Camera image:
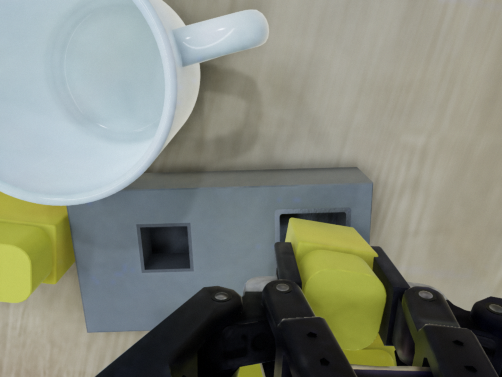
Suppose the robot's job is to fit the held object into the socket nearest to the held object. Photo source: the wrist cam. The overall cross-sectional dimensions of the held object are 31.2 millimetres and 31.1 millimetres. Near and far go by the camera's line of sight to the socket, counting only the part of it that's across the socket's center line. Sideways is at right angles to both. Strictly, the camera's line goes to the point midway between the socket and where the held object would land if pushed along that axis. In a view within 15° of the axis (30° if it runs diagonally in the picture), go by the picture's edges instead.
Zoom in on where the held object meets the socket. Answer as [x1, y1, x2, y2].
[200, 167, 410, 377]
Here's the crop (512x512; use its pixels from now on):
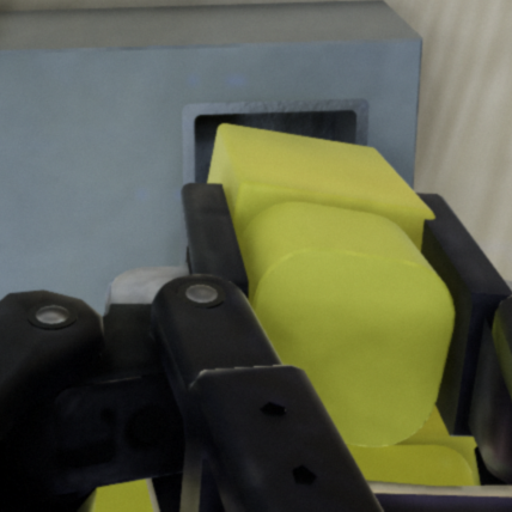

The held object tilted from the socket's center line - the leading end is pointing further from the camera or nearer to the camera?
further

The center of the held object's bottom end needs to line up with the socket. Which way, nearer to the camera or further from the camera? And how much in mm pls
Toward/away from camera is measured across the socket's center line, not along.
0.6 mm nearer

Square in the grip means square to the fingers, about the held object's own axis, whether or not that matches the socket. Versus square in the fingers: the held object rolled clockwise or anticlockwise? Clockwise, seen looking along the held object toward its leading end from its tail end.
clockwise

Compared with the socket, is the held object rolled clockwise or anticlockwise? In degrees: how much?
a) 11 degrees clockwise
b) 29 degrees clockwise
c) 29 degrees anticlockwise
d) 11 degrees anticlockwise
a

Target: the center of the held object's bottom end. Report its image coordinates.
(282, 212)

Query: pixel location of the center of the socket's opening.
(274, 187)

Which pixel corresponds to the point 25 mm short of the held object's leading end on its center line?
(305, 259)

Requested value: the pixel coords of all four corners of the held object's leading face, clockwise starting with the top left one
(218, 121), (378, 148), (345, 300), (189, 275)

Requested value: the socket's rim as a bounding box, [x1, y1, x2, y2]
[194, 109, 356, 261]

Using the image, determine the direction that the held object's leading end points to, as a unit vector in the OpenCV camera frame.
[0.00, -0.17, 0.99]

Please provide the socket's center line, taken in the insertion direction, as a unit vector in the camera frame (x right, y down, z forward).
[-0.02, -0.29, 0.96]

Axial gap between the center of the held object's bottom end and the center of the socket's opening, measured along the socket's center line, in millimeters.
10.2 mm

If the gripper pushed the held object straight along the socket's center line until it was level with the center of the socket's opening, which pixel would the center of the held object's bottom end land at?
(274, 190)

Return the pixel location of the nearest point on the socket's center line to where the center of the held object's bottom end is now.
(282, 209)

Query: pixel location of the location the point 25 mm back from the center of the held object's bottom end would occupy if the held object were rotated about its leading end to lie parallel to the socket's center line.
(307, 277)

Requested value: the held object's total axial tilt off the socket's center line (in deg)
7
